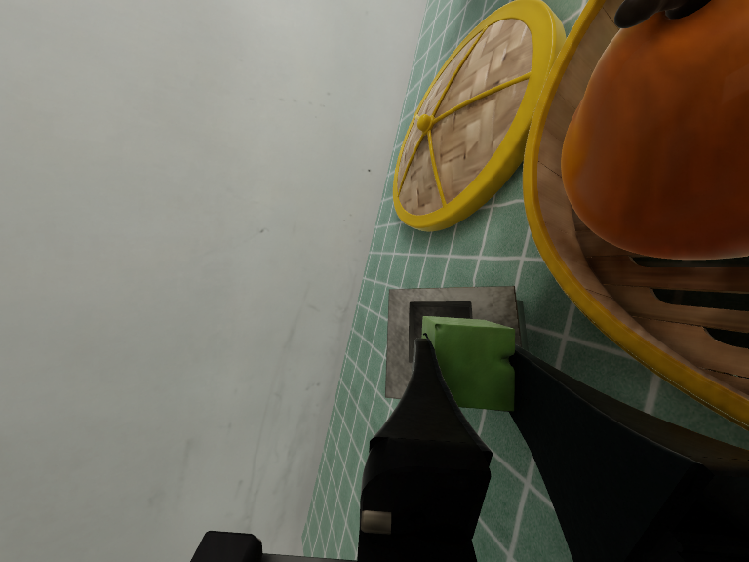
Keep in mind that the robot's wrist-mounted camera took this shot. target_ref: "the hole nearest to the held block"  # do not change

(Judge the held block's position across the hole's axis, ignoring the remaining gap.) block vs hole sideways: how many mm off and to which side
6 mm, right

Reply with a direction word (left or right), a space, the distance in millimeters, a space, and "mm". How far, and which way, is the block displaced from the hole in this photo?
right 6 mm

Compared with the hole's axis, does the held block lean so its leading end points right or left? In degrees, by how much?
left, 16°

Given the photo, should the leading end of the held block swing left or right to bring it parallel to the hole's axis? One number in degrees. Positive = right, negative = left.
16

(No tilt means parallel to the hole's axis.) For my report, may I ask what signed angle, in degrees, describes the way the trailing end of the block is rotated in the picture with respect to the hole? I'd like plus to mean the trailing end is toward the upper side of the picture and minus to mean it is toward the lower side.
-14°

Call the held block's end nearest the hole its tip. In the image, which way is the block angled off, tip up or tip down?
Tip up

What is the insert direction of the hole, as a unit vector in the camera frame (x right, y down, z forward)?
[0.30, 0.28, 0.91]

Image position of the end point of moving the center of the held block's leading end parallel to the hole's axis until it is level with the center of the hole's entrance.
(452, 349)

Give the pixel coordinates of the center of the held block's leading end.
(452, 349)

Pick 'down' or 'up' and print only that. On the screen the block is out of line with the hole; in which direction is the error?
down

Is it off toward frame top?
No

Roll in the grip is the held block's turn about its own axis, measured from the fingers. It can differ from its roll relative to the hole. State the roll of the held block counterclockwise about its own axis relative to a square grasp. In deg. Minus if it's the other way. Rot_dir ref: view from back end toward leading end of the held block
-1

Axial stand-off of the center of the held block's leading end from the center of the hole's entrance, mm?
Unclear from nearly end-on: roughly 0 to 16 mm. A look from the side would settle it.

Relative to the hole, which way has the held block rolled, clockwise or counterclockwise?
clockwise

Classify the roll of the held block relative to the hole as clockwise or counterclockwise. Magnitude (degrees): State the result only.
clockwise, 3°

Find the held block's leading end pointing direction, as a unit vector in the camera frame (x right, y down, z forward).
[0.01, 0.05, 1.00]

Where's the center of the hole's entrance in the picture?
(440, 332)

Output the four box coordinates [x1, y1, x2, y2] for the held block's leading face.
[419, 315, 485, 383]

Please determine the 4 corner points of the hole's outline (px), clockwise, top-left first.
(409, 301), (472, 301), (476, 368), (408, 363)
